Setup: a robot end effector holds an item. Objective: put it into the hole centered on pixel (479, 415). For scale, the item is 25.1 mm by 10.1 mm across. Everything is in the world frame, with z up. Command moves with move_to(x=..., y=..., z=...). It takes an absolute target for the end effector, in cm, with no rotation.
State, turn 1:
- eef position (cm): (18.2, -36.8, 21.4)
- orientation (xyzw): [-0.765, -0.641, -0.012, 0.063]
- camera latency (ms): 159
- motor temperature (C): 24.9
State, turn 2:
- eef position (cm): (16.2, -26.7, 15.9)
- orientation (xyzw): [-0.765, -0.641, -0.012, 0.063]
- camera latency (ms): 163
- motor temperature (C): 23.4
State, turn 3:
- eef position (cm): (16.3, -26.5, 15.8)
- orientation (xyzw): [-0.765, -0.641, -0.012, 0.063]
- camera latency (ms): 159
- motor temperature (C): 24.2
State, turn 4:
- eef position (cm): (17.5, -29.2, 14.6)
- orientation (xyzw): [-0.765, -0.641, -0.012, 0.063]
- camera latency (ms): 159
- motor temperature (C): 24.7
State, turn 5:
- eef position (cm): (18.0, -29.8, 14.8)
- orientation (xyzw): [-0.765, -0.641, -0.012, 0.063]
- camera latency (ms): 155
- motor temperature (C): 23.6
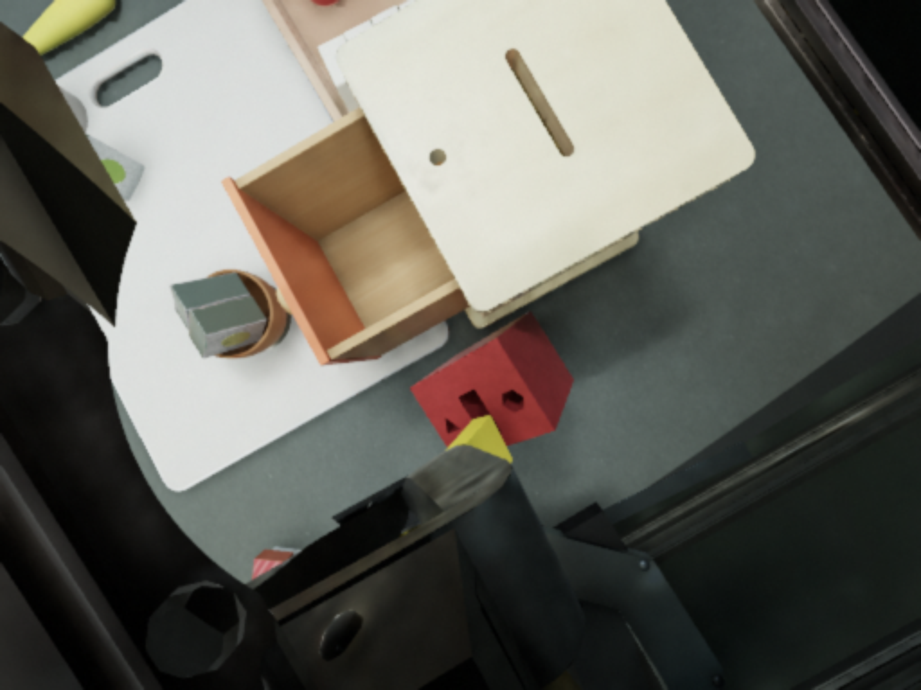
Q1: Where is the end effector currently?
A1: (18.0, -29.8, 14.8)
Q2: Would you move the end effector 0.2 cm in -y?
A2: move_to(x=18.0, y=-30.0, z=14.8)
